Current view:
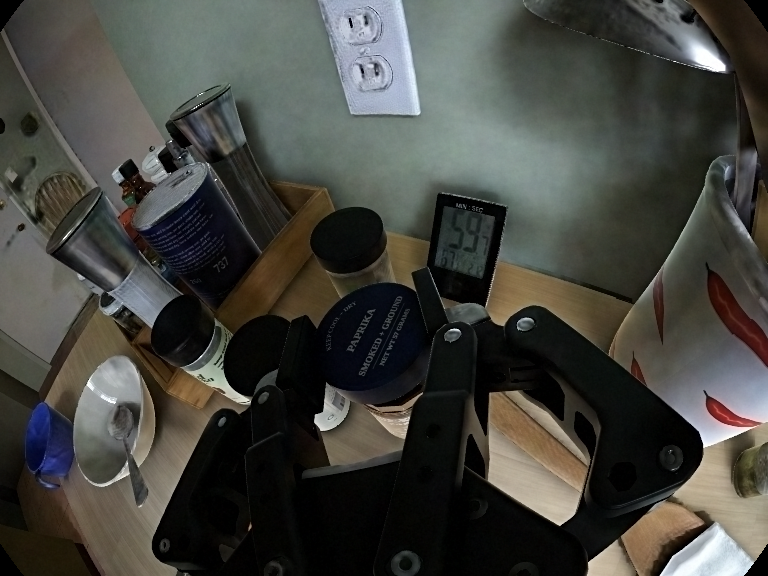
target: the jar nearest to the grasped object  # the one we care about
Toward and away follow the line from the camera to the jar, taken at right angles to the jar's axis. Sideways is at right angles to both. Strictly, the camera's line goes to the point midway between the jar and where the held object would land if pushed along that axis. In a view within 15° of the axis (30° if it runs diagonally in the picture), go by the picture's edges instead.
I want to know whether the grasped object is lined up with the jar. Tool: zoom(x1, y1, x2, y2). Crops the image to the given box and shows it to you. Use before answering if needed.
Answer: zoom(300, 260, 490, 450)
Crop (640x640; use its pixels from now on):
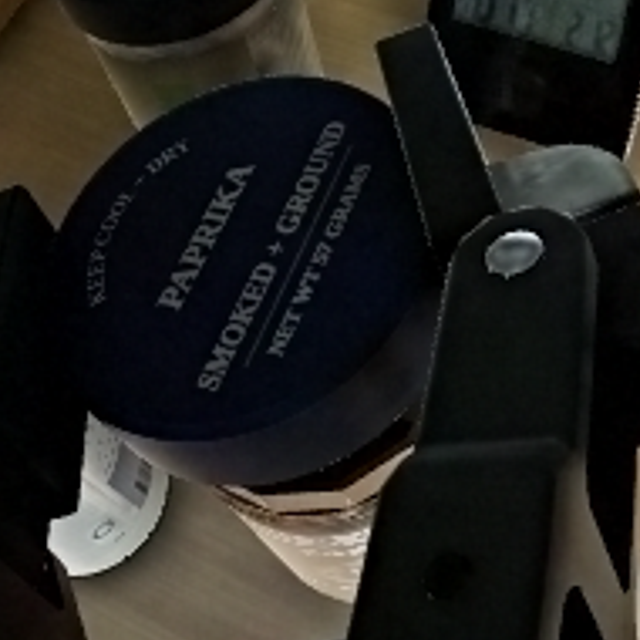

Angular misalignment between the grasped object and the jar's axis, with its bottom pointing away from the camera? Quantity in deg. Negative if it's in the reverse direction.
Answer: -11

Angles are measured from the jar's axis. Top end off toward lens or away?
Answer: away

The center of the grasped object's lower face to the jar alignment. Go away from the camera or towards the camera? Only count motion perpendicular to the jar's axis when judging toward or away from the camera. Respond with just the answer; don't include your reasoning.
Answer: away

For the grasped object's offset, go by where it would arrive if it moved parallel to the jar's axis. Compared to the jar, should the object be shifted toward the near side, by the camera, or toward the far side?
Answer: Toward the far side, 2.1 mm.

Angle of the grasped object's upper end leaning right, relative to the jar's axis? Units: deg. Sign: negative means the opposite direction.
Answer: -7

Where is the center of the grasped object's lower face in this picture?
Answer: (267, 296)

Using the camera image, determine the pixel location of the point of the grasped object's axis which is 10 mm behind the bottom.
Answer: (234, 253)

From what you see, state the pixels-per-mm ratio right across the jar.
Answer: 7.1

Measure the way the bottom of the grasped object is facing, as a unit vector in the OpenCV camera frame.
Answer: [0.37, 0.64, 0.68]

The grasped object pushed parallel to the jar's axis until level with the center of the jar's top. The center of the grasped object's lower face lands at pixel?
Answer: (299, 362)
